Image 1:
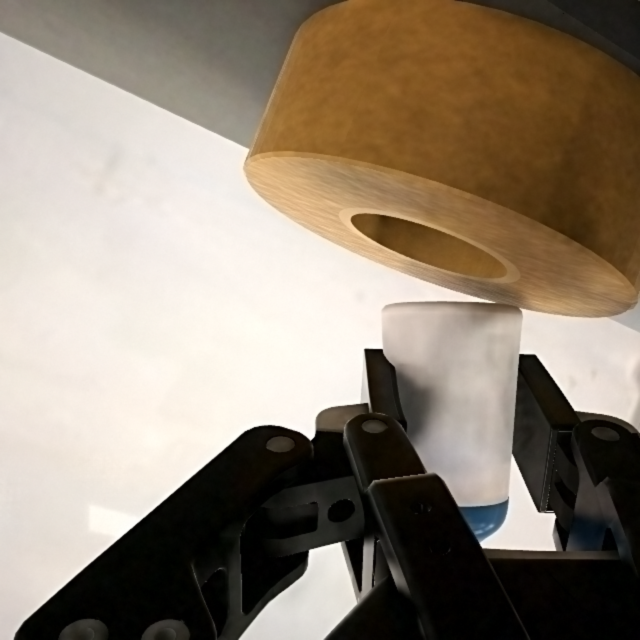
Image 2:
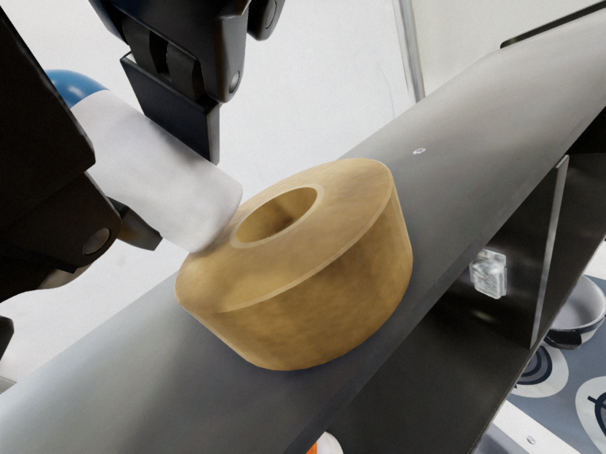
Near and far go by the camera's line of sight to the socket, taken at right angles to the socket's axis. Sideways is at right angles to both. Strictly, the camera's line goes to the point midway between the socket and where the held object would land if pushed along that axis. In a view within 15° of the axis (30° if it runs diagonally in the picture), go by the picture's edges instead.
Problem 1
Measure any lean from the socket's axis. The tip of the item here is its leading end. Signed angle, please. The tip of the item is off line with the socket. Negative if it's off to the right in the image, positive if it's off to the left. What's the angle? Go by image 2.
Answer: -19°
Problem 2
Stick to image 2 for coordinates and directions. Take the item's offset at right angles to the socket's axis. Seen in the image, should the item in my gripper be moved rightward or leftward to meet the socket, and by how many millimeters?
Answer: Rightward, 20 mm
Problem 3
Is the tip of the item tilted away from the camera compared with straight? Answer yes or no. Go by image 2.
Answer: yes
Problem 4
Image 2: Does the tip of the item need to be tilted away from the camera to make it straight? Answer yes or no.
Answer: no
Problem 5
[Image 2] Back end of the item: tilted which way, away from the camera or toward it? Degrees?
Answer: Toward the camera, 7°
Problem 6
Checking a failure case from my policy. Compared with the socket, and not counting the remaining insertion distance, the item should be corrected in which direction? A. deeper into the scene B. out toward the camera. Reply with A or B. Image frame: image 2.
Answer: B
